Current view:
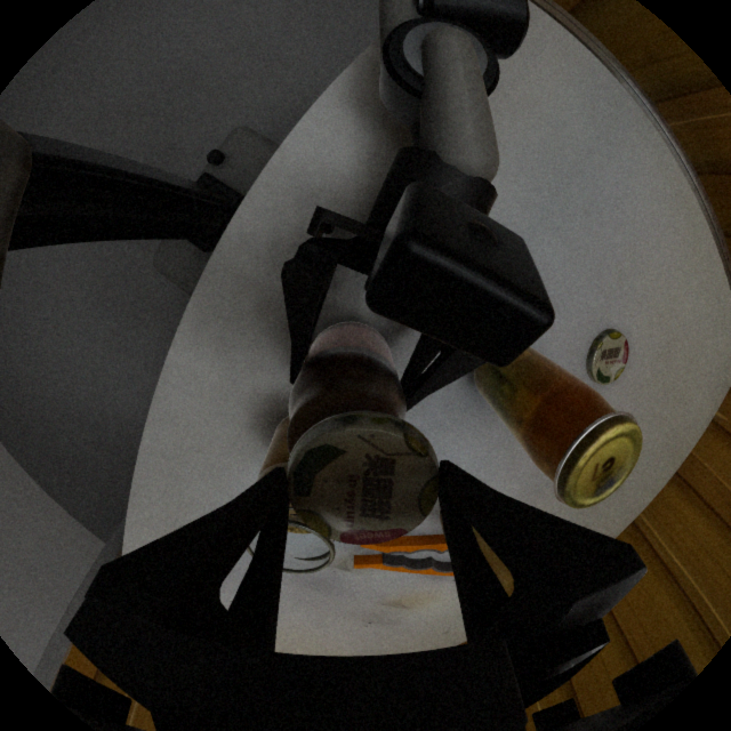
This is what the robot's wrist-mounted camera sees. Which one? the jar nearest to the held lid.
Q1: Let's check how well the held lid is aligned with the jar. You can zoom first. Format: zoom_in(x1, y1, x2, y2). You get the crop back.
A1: zoom_in(260, 330, 490, 560)
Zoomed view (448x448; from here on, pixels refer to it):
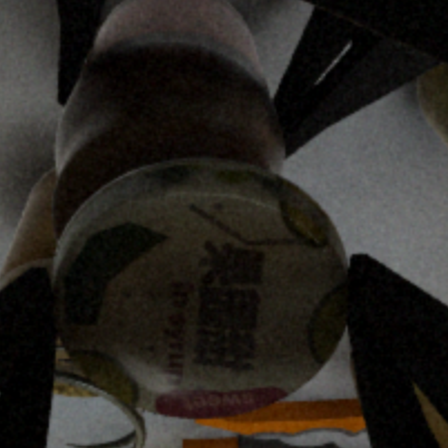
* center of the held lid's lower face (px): (200, 290)
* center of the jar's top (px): (165, 235)
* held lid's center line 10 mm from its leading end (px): (201, 321)
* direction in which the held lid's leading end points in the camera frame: [-0.02, -0.24, 0.97]
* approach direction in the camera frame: [-0.03, -0.35, 0.94]
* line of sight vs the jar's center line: 36 deg
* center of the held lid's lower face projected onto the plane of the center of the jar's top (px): (198, 236)
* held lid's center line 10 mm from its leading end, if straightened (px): (201, 325)
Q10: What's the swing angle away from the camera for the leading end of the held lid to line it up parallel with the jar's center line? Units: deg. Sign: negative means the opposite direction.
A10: -7
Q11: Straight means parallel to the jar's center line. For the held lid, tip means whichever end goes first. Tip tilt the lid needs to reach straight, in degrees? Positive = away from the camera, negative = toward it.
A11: -7°
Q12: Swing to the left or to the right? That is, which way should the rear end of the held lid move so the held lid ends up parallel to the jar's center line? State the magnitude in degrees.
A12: 1 deg right
